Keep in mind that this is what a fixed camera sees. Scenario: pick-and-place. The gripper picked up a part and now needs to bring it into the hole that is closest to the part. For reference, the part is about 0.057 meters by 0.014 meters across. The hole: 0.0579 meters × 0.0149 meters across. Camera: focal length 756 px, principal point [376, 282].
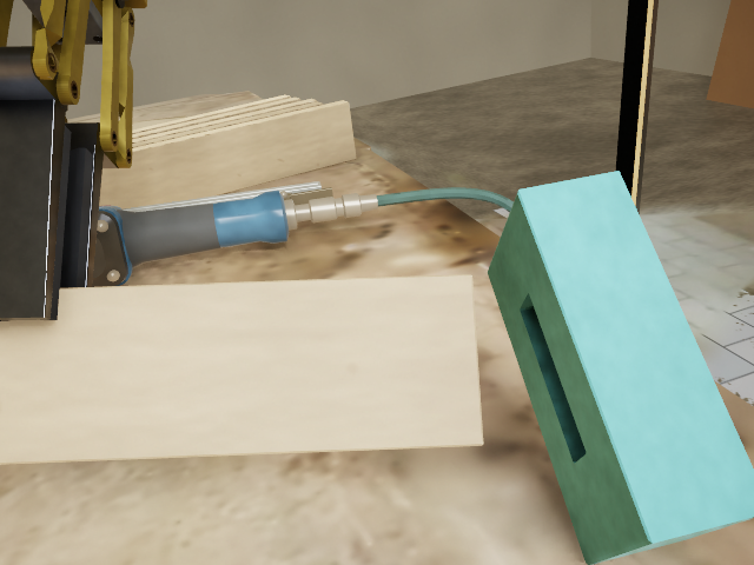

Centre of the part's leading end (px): [475, 359]
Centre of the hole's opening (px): [550, 376]
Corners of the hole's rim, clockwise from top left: [528, 292], [586, 453], [573, 463], [519, 309]
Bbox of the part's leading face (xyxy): [467, 273, 483, 445]
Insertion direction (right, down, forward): [0.97, -0.19, 0.14]
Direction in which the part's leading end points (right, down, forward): [1.00, -0.03, 0.02]
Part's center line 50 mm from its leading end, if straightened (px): [330, 391]
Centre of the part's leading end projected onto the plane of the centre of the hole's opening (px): [542, 345]

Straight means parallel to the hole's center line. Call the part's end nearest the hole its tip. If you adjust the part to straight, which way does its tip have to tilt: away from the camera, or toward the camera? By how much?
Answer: Away from the camera, 5 degrees

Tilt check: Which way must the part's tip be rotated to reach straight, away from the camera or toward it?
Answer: The tip must be rotated 5° away from the camera.

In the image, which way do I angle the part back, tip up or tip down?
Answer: Tip up

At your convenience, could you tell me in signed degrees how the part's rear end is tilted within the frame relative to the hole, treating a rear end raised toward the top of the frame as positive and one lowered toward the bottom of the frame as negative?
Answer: +10°

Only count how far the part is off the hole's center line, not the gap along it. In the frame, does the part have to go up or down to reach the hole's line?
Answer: It has to go down in the frame.

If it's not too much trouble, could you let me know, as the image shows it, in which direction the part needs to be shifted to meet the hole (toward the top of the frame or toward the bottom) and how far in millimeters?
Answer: Toward the bottom of the frame, 11 mm

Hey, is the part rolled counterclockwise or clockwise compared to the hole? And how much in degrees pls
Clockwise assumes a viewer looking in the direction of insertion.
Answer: Clockwise, 13°
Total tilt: 12°
